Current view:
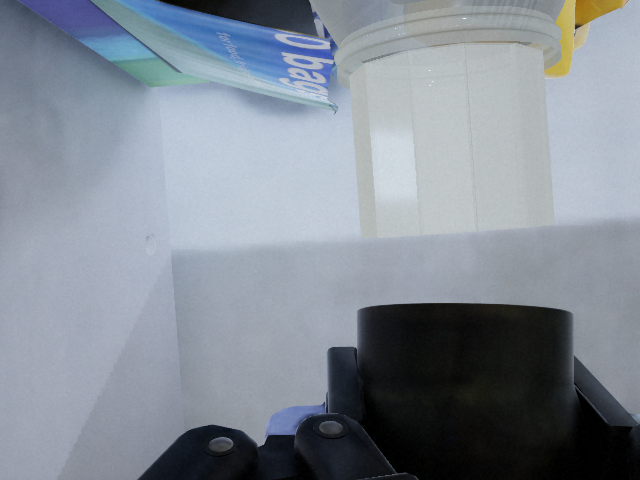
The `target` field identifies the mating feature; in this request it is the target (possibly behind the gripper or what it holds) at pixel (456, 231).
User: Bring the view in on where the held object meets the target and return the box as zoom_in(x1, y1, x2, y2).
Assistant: zoom_in(240, 100, 620, 480)
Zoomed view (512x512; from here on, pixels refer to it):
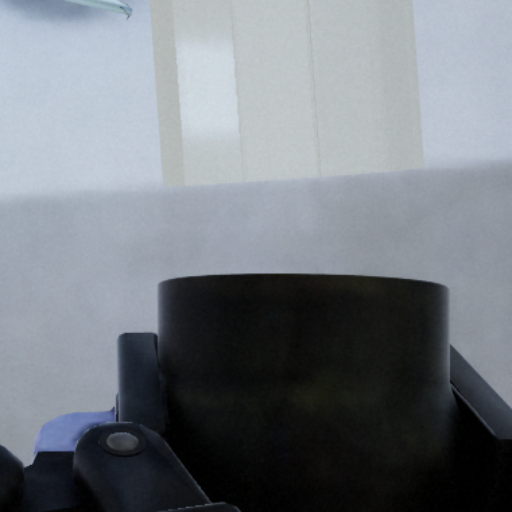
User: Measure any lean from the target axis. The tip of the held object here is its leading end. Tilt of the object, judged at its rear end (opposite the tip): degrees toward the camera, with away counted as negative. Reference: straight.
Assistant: 12.2°
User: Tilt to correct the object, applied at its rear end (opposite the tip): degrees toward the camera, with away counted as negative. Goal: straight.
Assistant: -12.2°
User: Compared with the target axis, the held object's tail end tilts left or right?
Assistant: left
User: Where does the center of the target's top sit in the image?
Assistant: (291, 177)
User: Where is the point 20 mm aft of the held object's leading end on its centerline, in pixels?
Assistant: (301, 409)
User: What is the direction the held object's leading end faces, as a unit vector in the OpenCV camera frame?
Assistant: [0.02, -0.98, 0.18]
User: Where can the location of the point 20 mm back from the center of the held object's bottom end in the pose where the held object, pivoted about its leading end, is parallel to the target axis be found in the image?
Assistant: (308, 405)
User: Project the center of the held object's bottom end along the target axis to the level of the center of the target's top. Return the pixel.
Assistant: (291, 177)
